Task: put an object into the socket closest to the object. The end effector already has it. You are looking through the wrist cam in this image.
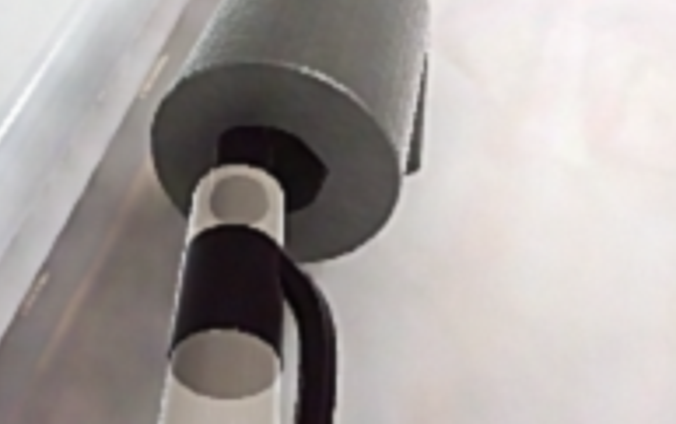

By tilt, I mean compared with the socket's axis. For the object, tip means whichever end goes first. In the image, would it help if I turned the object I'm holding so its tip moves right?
Yes
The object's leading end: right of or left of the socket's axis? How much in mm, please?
4.5 mm left
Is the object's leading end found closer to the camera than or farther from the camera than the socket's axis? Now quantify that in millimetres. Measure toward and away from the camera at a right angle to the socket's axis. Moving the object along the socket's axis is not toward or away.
3.4 mm closer
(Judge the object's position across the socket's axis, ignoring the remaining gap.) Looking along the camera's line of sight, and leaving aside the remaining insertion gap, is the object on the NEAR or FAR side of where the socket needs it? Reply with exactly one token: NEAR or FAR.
NEAR
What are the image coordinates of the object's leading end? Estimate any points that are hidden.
[244, 146]
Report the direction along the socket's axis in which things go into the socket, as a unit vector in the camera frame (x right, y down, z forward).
[0.23, -0.57, 0.79]
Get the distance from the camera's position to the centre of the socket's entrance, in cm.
11.2 cm
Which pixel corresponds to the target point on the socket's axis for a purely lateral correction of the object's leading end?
[269, 177]
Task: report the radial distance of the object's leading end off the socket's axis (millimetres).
5.6
